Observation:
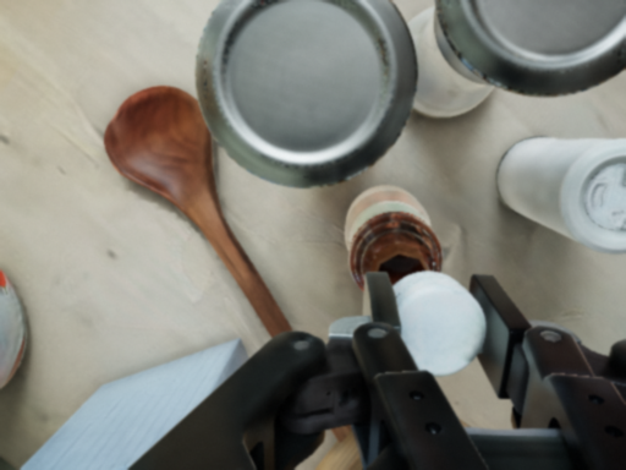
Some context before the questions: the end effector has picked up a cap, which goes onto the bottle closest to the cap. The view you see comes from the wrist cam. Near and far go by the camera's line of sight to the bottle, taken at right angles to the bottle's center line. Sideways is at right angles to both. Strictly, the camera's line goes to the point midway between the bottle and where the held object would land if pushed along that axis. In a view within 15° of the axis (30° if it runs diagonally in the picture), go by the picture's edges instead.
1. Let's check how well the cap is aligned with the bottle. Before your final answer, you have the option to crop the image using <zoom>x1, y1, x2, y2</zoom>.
<zoom>330, 170, 530, 370</zoom>
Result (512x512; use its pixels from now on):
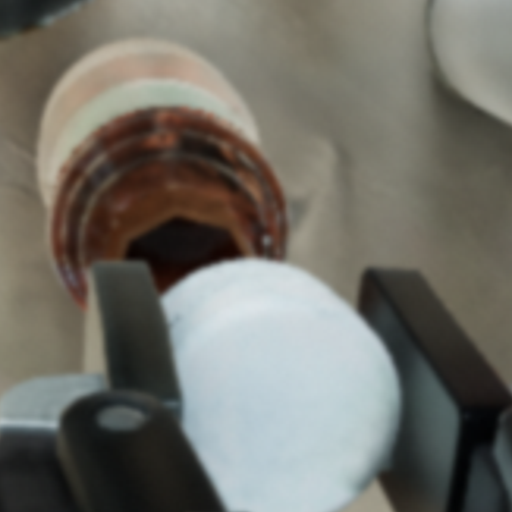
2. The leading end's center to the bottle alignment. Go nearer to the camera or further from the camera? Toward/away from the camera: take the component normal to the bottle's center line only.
nearer
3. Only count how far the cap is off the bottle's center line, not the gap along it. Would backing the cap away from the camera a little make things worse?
Yes
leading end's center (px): [246, 372]
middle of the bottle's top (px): [184, 283]
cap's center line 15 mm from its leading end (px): [272, 407]
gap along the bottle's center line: 36 mm
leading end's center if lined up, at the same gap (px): [207, 359]
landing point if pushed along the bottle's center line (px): [216, 293]
